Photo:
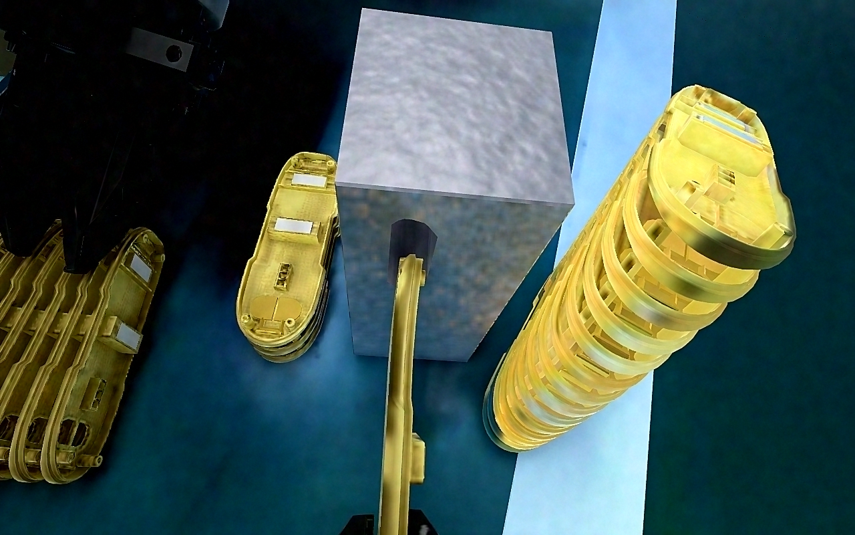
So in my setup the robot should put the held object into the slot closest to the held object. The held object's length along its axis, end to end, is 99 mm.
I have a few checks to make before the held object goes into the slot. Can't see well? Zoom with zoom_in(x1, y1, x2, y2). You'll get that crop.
zoom_in(180, 25, 690, 535)
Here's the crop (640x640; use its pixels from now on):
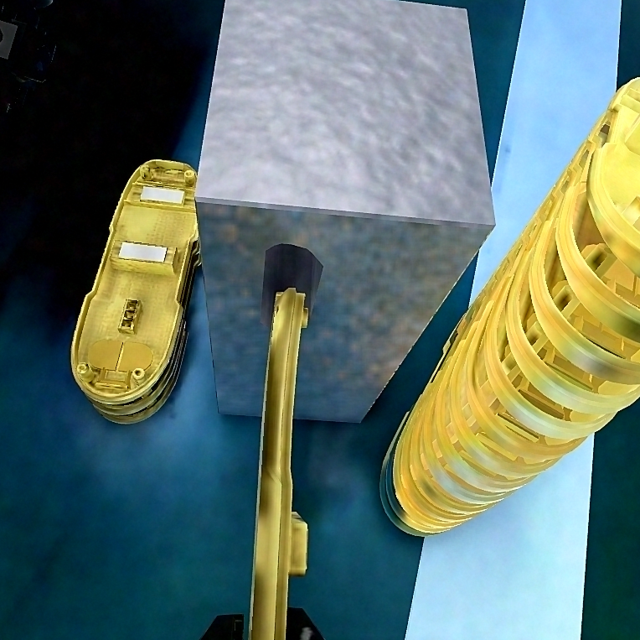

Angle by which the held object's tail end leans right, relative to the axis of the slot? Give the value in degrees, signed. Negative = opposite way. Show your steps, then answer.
Leading end at [289, 294]
50 mm back along its center line: [275, 561]
If it were straight, that would be at [273, 565]
The difference has a component of 2.1 px right
At about 5.85 px/mm, that's 2.1 / 5.85 = 0.4 mm
Its tail end leans asin(0.4 / 50) = 0° that way
So: 0

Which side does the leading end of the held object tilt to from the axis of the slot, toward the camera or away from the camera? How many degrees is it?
12° toward

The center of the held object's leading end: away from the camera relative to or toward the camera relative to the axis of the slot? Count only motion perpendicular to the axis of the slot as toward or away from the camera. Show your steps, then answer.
Leading end at [289, 294], slot at [289, 292]
Gap along the axis ≈ 2.0 mm
Pushed straight in, it lands at [289, 285]
Its miss has a component of 7.3 px toward the camera
Scale that way ≈ 2.33 px/mm
Offset = 7.3 / 2.33 = 3.1 mm
So: toward
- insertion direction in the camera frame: [0.03, -0.89, 0.46]
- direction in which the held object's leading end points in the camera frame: [0.04, -0.96, 0.26]
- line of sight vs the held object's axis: 74°
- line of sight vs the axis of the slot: 62°
